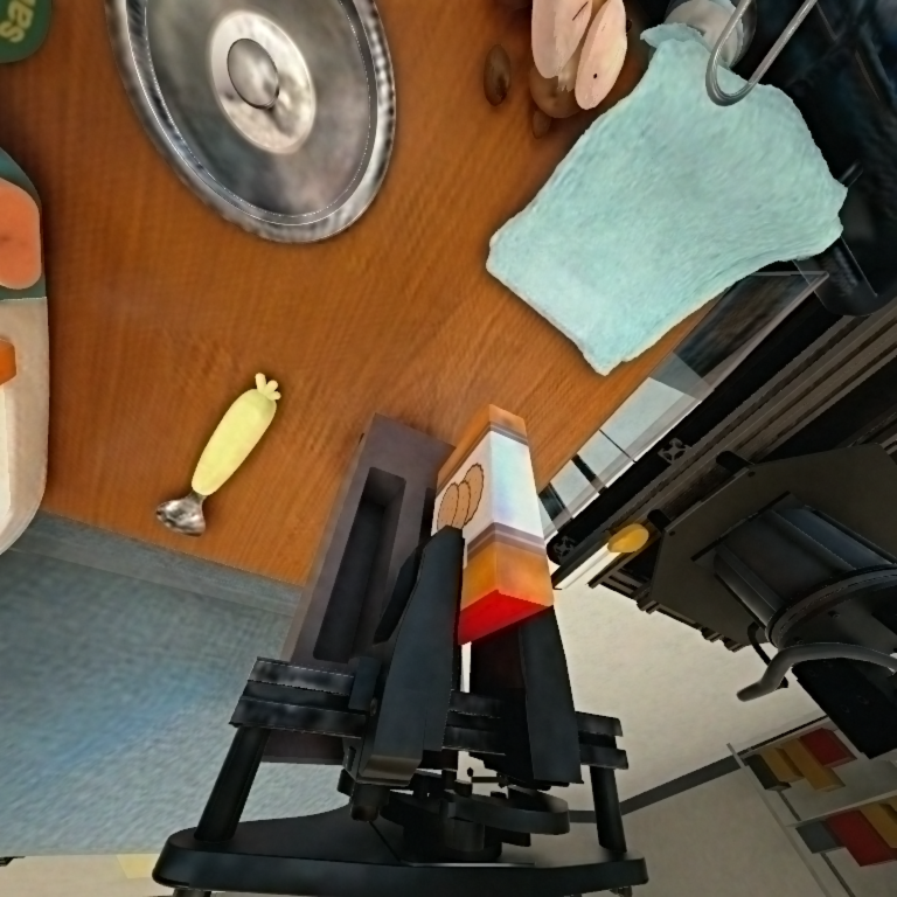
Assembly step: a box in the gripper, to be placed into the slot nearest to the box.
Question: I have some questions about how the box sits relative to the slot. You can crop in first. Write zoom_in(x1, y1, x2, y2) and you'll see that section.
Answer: zoom_in(310, 410, 650, 750)
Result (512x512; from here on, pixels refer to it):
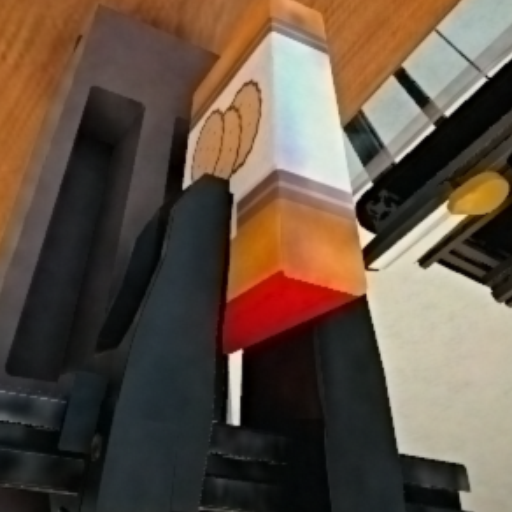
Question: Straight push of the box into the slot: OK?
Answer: No. Tilt the box's back end 4° toward the bottom of the picture, pivoting on its leading end. Move the box 4.6 mm toward the bottom of the picture and 7.0 mm nearer to the camera. Then push it straight in.
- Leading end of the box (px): [208, 200]
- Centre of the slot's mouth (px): [189, 235]
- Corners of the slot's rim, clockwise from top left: [175, 115], [223, 133], [208, 405], [135, 394]
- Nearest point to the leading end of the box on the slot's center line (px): [200, 228]
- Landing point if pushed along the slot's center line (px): [197, 208]
